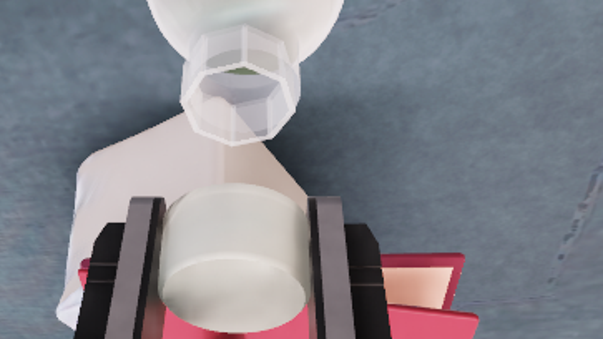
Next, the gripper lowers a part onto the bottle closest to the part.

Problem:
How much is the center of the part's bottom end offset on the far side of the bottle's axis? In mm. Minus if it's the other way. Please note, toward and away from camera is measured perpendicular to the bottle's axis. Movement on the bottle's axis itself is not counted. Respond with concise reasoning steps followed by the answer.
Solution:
Leading end at (235, 229), bottle at (237, 106)
Gap along the axis ≈ 25.8 mm
Pushed straight on, it lands at (236, 144)
Its miss has a component of 37.8 px further from the camera
Scale that way ≈ 3.07 px/mm
Offset = 37.8 / 3.07 = 12.3 mm
Answer: 12.3
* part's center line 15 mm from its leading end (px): (233, 289)
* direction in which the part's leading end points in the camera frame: [0.06, -0.76, 0.65]
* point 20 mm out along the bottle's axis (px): (237, 171)
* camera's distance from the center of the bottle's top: 16.4 cm
